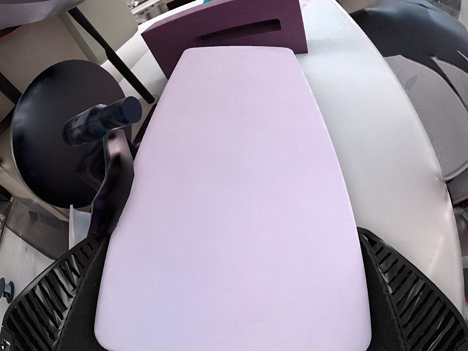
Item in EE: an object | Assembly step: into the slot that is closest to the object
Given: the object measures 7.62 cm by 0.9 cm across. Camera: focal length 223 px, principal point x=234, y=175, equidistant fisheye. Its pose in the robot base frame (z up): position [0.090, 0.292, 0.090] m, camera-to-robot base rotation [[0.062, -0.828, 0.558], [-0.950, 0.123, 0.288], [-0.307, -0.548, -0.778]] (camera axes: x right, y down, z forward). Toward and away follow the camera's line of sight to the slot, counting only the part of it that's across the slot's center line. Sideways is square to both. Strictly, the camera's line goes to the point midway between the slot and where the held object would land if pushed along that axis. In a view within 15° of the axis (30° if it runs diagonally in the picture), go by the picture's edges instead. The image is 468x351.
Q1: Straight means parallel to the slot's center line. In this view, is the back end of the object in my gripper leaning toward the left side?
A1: No
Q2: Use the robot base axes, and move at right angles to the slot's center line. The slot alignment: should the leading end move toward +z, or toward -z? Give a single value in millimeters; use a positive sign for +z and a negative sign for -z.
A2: 3.0
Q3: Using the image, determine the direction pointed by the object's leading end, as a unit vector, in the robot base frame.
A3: [1.00, 0.05, -0.02]
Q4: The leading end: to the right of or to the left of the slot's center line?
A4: Right
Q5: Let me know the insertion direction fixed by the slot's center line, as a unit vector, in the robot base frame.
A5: [0.99, -0.12, 0.00]
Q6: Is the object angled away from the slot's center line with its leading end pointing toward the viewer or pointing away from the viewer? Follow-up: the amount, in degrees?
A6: 7° away
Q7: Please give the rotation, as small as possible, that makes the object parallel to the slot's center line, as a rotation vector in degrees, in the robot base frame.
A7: [0, -1, -9]
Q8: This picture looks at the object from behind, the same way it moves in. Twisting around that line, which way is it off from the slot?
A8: Clockwise.
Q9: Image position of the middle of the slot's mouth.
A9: x=234, y=32
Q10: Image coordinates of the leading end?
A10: x=238, y=50
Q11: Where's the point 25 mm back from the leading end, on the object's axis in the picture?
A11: x=237, y=65
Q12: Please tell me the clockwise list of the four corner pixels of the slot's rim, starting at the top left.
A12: x=191, y=38, x=278, y=18, x=281, y=30, x=196, y=48
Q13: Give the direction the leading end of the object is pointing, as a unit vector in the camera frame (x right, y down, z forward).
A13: [0.02, -0.81, 0.59]
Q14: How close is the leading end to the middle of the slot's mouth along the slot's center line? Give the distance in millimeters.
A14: 35.3 mm
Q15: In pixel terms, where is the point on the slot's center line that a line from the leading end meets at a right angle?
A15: x=225, y=49
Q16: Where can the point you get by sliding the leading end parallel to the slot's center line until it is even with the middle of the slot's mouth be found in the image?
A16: x=244, y=33
